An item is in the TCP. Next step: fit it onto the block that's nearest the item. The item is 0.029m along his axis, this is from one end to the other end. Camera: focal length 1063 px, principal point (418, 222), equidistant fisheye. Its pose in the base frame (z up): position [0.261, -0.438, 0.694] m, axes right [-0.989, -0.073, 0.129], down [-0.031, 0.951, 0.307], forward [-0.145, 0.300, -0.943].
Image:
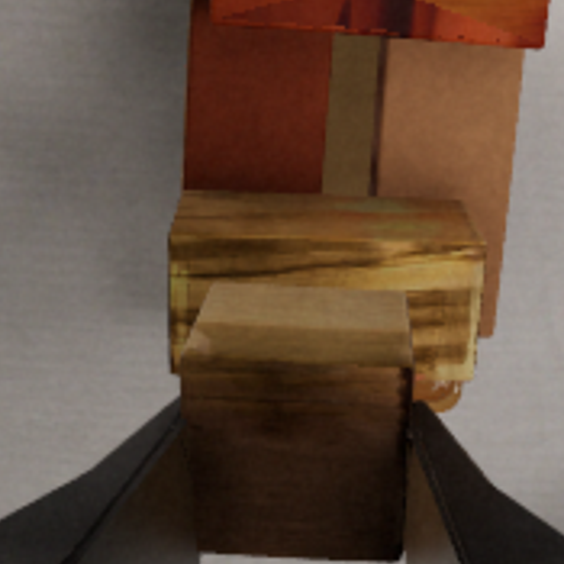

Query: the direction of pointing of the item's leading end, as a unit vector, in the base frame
[-0.09, 0.04, -1.00]
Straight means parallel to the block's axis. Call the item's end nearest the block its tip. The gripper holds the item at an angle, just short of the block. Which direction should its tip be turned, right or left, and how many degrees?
Left, 5 degrees
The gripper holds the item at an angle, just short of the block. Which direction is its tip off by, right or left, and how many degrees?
Right, 5 degrees
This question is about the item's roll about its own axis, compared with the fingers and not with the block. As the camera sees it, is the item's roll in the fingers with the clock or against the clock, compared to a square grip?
with the clock
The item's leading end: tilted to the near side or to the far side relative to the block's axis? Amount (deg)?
3 degrees to the far side
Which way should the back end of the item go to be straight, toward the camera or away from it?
Away from the camera, by 3°.
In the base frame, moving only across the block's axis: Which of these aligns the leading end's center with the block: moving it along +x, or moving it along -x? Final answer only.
-x
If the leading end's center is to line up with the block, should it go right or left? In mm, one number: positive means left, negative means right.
-4.4
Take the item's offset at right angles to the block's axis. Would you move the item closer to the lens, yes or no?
No
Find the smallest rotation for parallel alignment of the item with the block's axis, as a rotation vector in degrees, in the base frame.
[-2, -5, 0]
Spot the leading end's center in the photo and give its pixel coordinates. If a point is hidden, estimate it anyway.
(306, 375)
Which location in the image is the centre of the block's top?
(326, 312)
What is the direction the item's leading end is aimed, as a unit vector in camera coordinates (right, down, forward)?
[-0.05, -0.26, 0.96]
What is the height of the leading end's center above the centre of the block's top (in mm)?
38.3
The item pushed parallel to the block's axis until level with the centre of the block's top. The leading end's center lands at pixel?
(299, 284)
